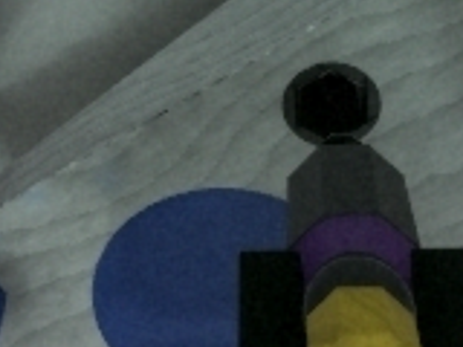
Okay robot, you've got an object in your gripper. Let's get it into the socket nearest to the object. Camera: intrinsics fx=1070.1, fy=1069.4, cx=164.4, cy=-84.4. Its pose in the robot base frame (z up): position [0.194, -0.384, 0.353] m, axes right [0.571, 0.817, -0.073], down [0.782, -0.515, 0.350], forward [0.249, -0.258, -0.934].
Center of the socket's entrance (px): (331, 105)
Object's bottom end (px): (341, 153)
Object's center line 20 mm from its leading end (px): (348, 221)
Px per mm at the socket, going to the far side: 6.1
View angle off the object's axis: 23°
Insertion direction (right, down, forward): [0.07, -0.35, 0.93]
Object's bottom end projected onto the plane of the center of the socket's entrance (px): (336, 118)
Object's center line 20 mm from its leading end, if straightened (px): (355, 247)
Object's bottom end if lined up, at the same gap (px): (336, 139)

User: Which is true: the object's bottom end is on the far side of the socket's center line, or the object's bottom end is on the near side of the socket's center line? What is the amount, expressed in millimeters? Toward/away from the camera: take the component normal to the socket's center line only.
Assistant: 2.2 mm to the far side

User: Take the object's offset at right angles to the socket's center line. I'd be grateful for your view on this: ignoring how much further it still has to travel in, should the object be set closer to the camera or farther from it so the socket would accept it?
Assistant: closer

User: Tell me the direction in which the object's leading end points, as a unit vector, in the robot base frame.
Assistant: [0.17, -0.06, -0.98]

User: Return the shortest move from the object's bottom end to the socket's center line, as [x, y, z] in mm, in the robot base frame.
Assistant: [-2.2, 0.5, 0.0]

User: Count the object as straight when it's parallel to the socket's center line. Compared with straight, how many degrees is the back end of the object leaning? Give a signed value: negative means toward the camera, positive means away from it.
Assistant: -10°

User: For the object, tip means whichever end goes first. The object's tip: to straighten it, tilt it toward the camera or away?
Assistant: Toward, by 10°.

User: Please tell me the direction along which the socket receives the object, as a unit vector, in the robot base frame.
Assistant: [0.00, 0.00, -1.00]
